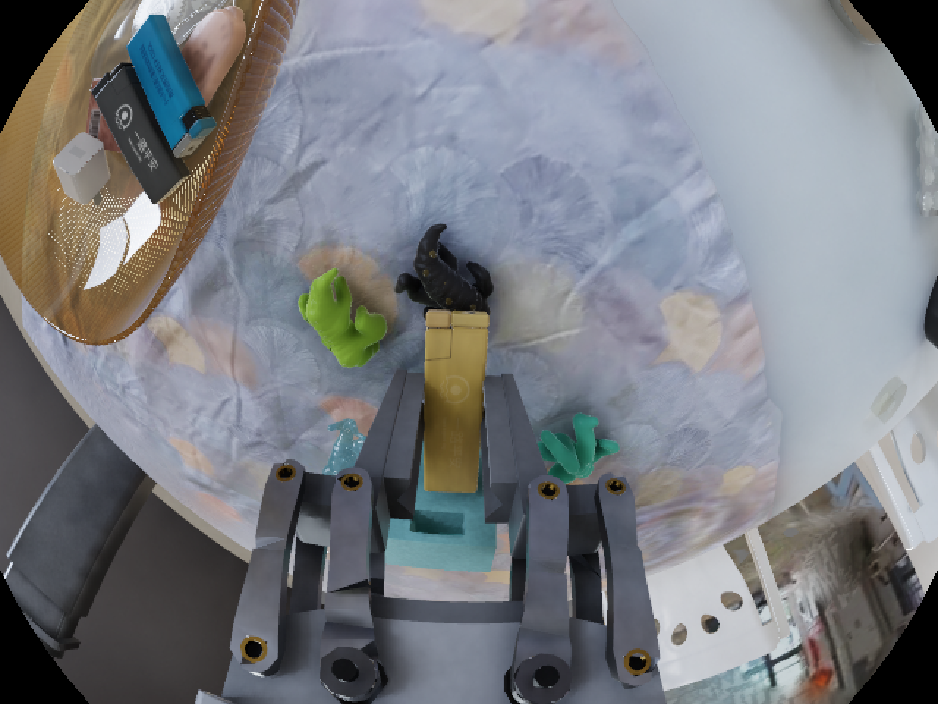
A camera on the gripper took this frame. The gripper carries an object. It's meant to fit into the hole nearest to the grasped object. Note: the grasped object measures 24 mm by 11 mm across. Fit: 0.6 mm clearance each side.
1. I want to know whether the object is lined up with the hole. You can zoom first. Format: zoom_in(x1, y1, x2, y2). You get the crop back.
zoom_in(280, 310, 550, 580)
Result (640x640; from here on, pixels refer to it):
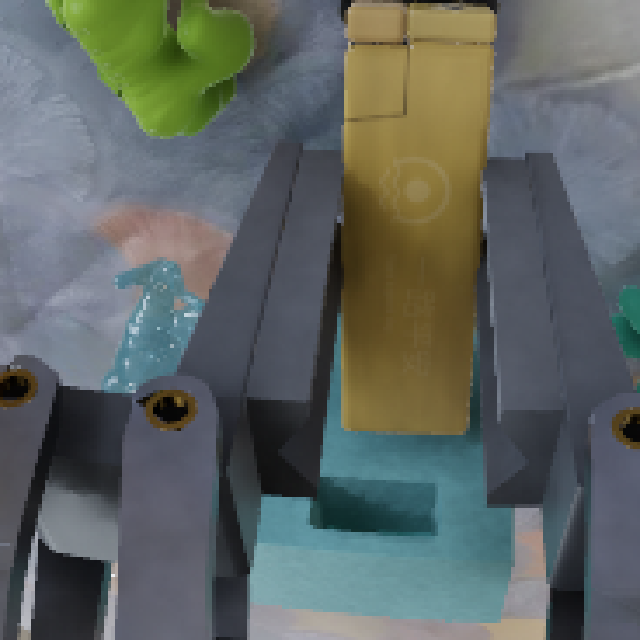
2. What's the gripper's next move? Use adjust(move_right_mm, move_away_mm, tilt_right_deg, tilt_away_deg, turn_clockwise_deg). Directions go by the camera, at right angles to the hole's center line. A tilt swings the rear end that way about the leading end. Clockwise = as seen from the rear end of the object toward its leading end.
adjust(-5.8, -14.9, -2, -20, 4)
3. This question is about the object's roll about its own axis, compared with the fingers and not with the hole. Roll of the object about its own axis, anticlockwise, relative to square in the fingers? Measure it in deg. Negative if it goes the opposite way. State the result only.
+1
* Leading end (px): [404, 420]
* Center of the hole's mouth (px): [376, 506]
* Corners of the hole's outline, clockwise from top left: [315, 474], [443, 484], [440, 537], [306, 527]
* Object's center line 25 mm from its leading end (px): [408, 309]
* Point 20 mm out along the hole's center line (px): [373, 451]
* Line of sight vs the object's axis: 55 degrees
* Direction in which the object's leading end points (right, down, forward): [-0.05, 0.97, 0.23]
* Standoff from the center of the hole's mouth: 8 mm
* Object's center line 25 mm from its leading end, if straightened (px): [404, 339]
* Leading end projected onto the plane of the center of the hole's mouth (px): [404, 443]
